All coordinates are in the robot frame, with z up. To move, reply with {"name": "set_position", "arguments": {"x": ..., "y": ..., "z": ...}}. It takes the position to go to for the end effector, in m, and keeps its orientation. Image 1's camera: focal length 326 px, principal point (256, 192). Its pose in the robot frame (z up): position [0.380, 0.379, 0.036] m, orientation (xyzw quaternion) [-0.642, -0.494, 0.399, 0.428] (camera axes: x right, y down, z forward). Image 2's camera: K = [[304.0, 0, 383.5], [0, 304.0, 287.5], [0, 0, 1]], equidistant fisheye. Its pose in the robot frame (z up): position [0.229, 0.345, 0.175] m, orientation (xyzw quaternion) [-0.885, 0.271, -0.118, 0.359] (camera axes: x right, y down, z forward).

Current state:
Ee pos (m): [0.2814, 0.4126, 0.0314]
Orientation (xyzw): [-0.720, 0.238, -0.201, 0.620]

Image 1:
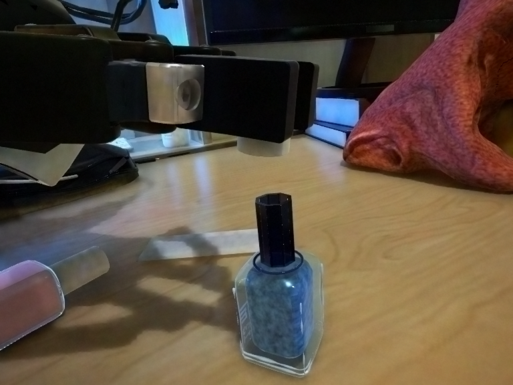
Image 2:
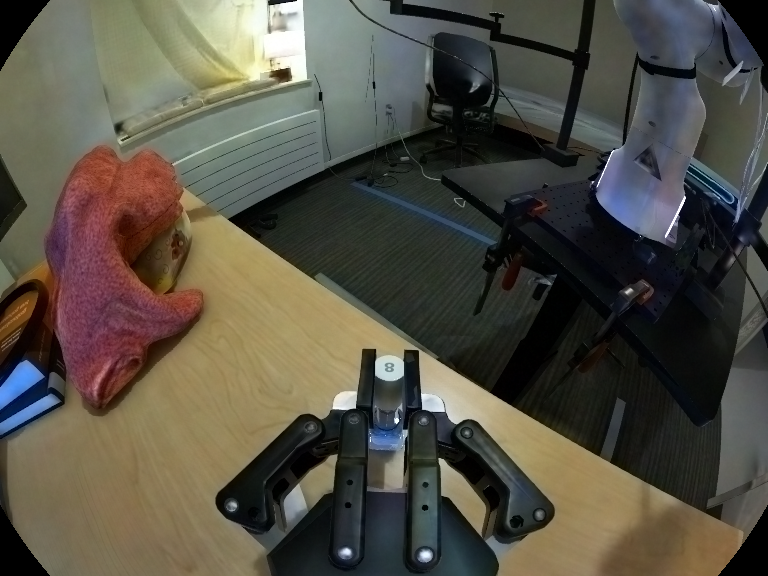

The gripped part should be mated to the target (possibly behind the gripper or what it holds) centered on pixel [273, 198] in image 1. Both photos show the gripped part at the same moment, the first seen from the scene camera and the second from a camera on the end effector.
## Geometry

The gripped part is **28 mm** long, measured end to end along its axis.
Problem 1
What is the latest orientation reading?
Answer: [-0.720, 0.238, -0.201, 0.620]
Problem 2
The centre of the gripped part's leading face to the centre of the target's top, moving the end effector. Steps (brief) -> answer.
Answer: Now at [0.2814, 0.4126, 0.0314]
Move by [0.0019, 0.0019, -0.0174]
x: 0.2814 + 0.0019 = 0.2833
y: 0.4126 + 0.0019 = 0.4145
z: 0.0314 - 0.0174 = 0.0140
So: {"name": "set_position", "arguments": {"x": 0.2833, "y": 0.4145, "z": 0.0140}}
